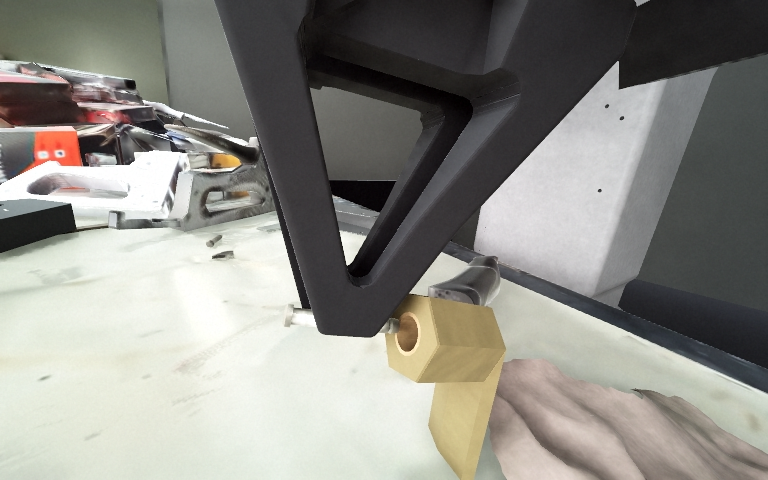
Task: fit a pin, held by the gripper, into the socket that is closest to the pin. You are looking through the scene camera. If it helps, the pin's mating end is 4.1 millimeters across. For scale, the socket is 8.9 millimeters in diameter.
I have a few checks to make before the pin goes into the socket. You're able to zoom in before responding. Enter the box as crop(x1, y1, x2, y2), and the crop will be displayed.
crop(250, 240, 440, 430)
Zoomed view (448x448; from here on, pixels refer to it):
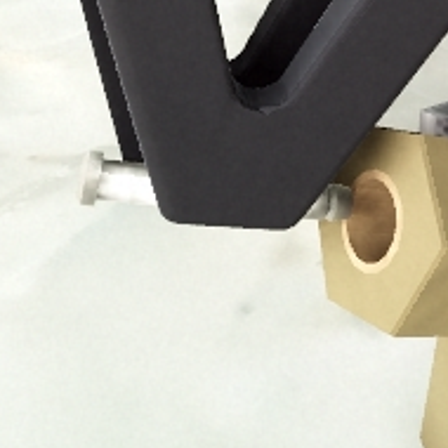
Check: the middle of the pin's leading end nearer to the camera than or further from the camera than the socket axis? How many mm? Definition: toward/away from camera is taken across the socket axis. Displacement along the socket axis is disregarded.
3.4 mm further
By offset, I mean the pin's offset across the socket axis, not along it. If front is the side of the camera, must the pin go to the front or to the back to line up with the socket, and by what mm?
To the front, 3.4 mm.
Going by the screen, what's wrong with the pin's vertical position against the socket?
It's high
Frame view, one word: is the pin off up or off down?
up
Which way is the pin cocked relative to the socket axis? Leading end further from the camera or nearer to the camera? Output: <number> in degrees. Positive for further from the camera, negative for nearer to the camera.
-16
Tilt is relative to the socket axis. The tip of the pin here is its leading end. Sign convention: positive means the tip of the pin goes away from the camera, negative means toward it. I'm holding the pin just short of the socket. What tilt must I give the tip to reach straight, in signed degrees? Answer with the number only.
16
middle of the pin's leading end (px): [347, 203]
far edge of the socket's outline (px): [346, 217]
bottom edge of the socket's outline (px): [367, 264]
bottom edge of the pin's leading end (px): [346, 222]
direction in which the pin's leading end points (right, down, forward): [0.95, 0.17, 0.25]
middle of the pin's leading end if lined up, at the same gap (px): [364, 219]
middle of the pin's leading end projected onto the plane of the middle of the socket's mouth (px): [353, 204]
